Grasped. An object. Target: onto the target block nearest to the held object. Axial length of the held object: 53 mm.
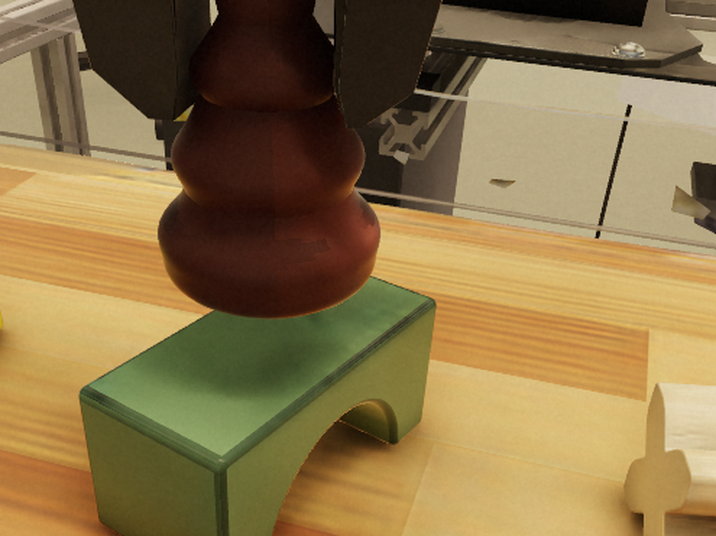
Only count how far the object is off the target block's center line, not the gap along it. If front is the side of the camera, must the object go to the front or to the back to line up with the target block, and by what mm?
To the back, 2.2 mm.

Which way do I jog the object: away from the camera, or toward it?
away
